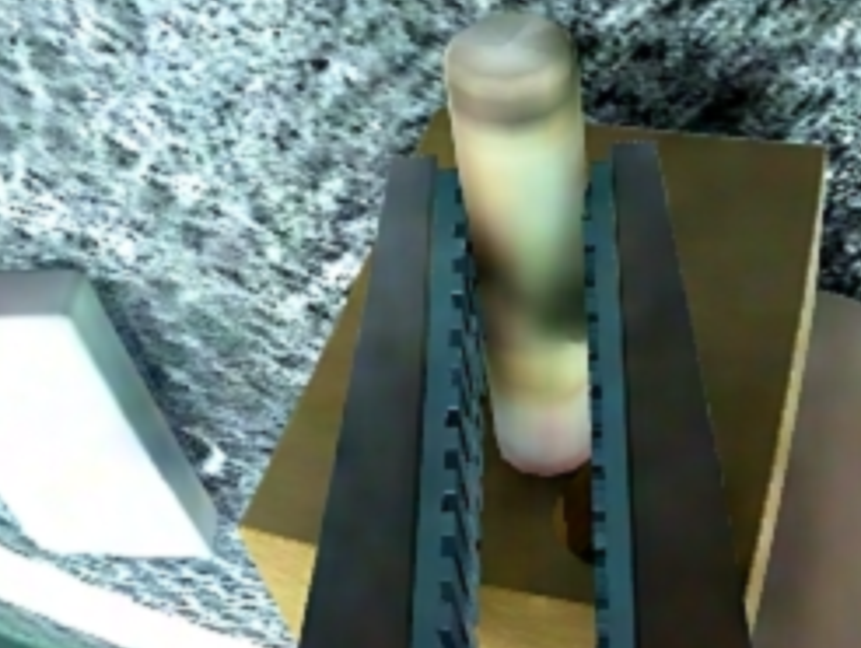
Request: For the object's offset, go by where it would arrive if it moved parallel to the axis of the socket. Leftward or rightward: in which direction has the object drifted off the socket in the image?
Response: Leftward
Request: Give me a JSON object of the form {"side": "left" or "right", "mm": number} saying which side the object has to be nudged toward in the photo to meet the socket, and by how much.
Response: {"side": "right", "mm": 7}
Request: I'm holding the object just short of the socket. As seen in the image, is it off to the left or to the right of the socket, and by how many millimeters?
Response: To the left, 7 mm
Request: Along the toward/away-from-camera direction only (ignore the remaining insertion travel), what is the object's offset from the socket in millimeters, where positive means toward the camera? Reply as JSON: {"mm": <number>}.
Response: {"mm": -11}
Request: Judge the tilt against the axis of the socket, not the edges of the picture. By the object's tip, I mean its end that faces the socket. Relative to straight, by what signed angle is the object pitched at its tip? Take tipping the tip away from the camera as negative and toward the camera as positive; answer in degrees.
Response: +4°
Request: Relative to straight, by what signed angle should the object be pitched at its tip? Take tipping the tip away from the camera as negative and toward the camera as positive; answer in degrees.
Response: -4°
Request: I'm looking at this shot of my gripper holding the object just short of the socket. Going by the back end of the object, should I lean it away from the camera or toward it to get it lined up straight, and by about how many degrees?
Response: Toward the camera, 4°
